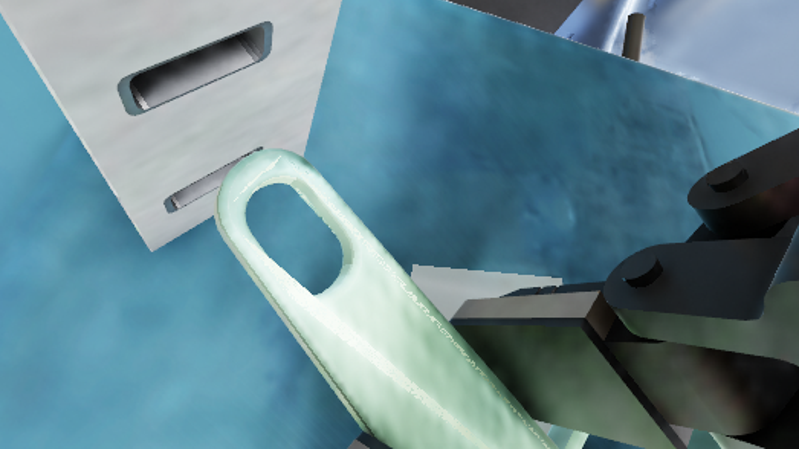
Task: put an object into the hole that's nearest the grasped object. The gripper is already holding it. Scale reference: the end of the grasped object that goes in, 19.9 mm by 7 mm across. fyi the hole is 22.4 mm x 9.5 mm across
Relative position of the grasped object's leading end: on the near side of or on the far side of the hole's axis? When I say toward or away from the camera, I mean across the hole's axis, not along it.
far side
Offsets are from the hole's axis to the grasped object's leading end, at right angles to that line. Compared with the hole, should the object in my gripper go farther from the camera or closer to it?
It should go closer to the camera.
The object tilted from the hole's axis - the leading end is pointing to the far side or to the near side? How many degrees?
14 degrees to the near side
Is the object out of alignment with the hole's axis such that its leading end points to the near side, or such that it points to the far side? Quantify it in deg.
14 degrees to the near side
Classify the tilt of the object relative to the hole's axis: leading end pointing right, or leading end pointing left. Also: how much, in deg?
1 degree left
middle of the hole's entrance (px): [203, 67]
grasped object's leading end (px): [241, 161]
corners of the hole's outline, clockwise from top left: [126, 78], [265, 23], [263, 58], [138, 112]
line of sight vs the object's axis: 83 degrees
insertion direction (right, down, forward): [-0.63, -0.74, 0.24]
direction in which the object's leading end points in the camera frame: [-0.60, -0.80, 0.00]
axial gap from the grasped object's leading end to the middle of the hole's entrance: 13.3 mm
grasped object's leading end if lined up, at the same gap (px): [248, 128]
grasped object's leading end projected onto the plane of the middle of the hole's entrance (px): [201, 105]
